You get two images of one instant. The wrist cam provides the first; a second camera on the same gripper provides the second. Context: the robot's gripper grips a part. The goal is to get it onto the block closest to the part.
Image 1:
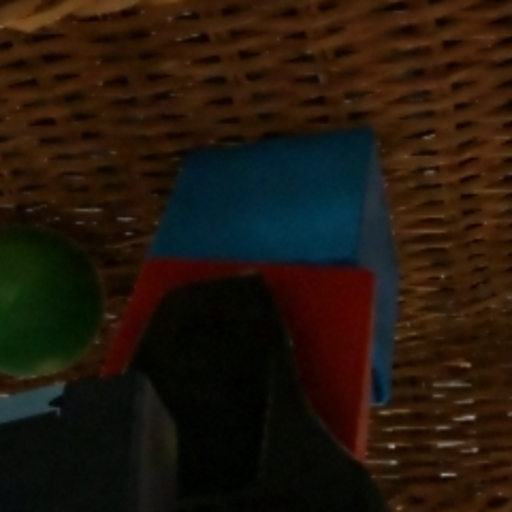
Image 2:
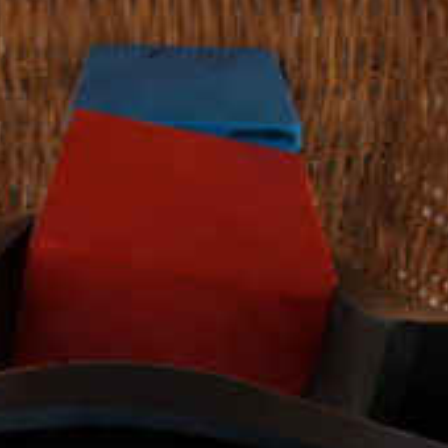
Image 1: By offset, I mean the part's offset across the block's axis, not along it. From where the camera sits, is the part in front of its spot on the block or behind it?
in front
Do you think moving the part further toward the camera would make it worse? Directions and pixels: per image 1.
Yes
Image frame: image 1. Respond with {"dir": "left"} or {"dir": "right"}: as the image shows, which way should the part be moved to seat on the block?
{"dir": "right"}
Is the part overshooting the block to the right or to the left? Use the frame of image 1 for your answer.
left
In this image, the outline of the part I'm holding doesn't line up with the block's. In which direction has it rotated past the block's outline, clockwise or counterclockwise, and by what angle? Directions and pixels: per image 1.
Clockwise, 11°.
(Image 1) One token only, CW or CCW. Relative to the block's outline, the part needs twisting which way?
CCW
